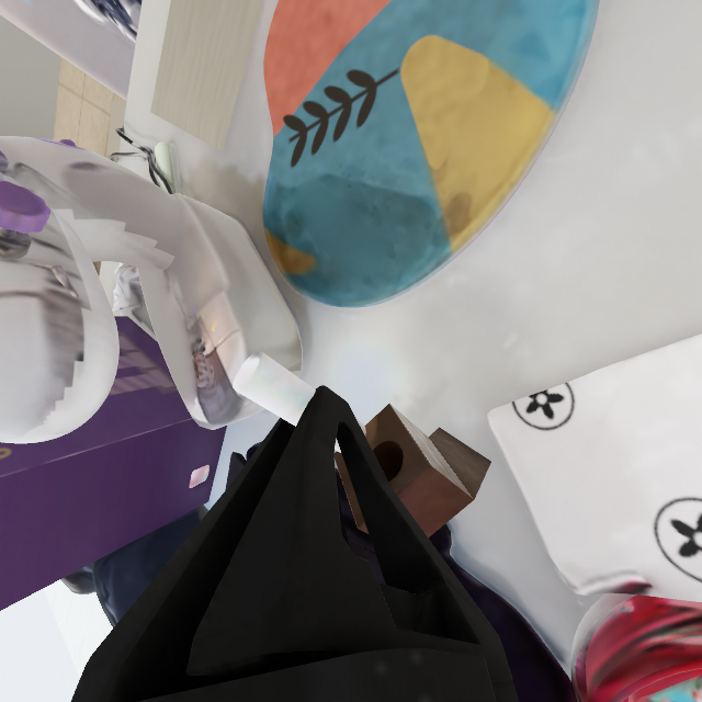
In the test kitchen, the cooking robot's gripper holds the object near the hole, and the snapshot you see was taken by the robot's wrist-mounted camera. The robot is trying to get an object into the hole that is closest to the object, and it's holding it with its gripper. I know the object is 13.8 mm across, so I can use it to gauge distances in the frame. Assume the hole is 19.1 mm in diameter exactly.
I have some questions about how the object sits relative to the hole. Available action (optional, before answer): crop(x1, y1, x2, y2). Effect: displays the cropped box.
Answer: crop(230, 330, 490, 590)
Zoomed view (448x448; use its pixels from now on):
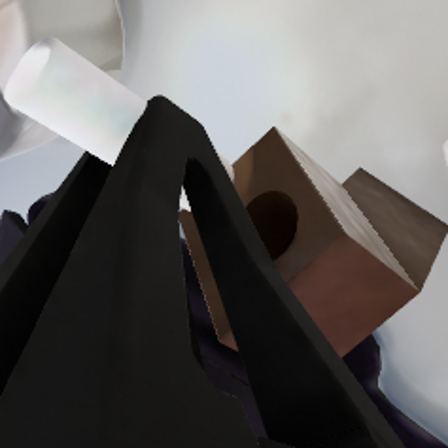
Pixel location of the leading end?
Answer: x=210, y=185
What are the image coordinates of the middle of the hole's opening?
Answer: x=265, y=226
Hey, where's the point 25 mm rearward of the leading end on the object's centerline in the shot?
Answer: x=130, y=134
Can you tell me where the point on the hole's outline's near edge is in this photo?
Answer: x=290, y=244
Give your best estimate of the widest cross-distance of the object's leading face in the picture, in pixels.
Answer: 64
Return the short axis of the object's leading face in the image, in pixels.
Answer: 41
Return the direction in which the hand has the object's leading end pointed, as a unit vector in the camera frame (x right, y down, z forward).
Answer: [0.64, 0.56, 0.53]
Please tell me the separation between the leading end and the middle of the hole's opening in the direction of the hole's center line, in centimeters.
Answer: 2.53
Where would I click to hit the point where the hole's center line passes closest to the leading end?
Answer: x=201, y=181
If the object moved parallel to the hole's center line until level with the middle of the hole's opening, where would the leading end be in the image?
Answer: x=274, y=231
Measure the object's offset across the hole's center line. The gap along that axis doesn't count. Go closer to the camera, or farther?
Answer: Farther.
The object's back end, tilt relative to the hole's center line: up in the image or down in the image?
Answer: Down
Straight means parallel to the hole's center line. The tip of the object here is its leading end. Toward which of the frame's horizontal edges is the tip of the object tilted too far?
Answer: Toward the top edge
